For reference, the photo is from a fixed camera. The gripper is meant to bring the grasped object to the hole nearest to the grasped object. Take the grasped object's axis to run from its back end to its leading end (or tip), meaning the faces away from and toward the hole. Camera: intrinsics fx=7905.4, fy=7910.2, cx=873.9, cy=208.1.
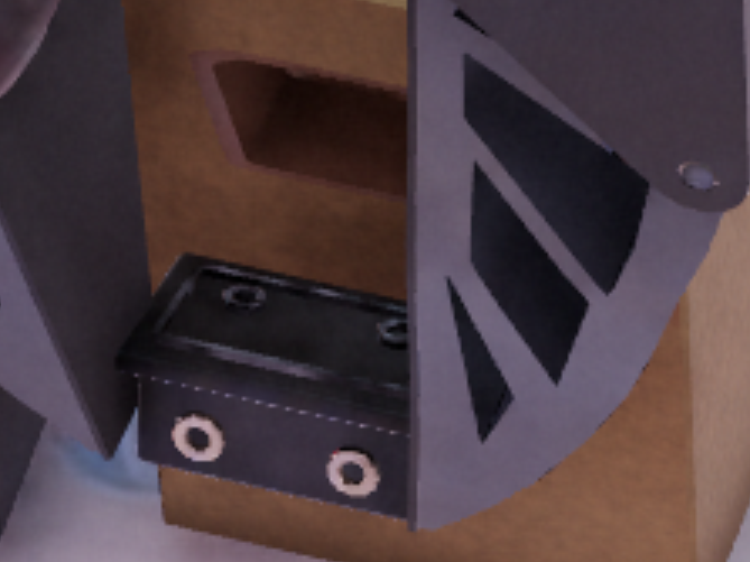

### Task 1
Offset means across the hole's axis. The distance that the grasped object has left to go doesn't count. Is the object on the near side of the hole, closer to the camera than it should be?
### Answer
No
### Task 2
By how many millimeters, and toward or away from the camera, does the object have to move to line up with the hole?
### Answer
10.9 mm toward the camera.
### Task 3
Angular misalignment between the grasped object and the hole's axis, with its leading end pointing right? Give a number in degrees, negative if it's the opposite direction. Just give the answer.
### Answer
5
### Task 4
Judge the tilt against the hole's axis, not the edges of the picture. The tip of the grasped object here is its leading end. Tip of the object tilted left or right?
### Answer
Right
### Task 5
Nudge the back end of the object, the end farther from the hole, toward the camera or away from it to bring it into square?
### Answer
Away from it
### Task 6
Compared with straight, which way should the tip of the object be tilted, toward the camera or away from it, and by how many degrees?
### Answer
Toward the camera, 15°
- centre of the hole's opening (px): (386, 141)
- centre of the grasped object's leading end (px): (343, 338)
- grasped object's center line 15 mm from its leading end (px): (275, 443)
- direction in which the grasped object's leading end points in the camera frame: [0.27, -0.50, 0.82]
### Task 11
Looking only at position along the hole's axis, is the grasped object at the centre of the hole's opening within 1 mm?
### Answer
no
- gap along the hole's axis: 10.1 mm
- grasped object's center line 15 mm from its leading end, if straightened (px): (276, 486)
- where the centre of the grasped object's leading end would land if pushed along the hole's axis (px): (386, 241)
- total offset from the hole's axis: 11.3 mm
